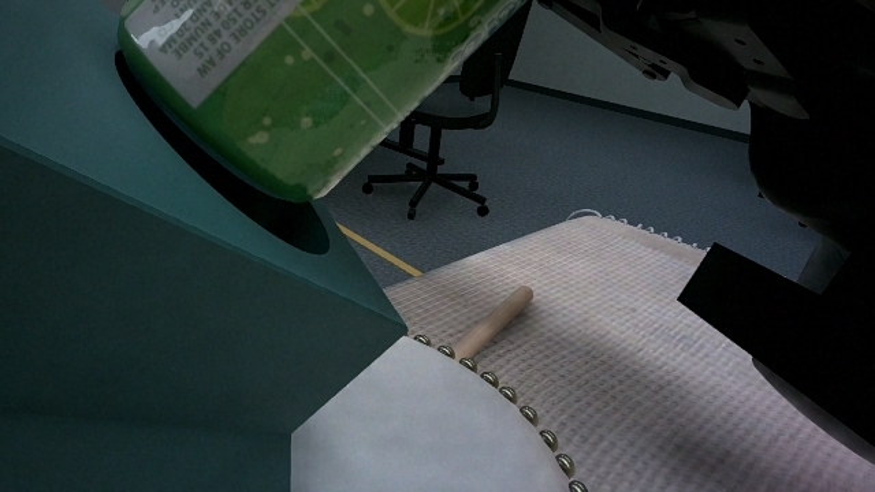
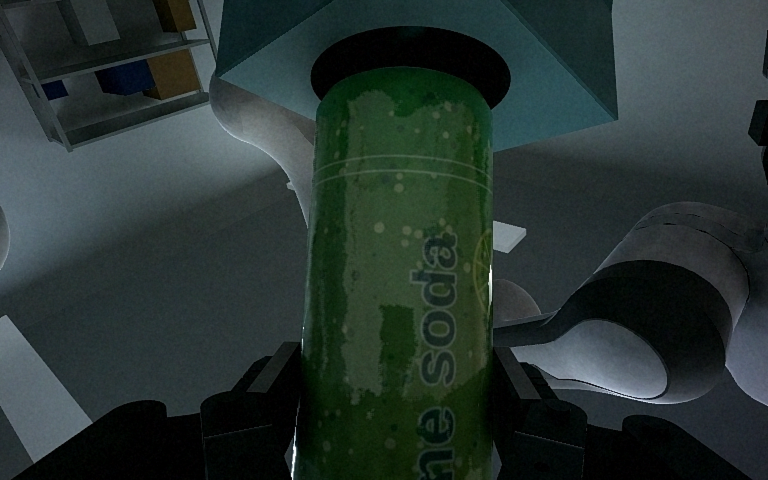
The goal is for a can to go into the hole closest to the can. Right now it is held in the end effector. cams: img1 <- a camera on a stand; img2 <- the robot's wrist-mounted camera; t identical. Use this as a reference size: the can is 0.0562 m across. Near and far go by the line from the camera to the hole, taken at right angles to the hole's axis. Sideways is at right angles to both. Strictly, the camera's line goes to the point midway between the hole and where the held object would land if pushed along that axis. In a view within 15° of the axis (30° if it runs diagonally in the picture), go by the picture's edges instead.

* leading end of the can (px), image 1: (214, 126)
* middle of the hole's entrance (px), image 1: (235, 155)
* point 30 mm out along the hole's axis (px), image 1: (330, 64)
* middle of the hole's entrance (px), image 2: (409, 88)
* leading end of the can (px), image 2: (404, 103)
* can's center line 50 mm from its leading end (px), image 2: (399, 255)
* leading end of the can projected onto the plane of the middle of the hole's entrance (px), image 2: (404, 100)
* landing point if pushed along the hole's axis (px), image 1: (211, 129)

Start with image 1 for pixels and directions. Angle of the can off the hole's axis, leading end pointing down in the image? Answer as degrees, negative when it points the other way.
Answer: 1

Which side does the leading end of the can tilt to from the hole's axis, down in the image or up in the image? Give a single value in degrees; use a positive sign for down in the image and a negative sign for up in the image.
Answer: 1
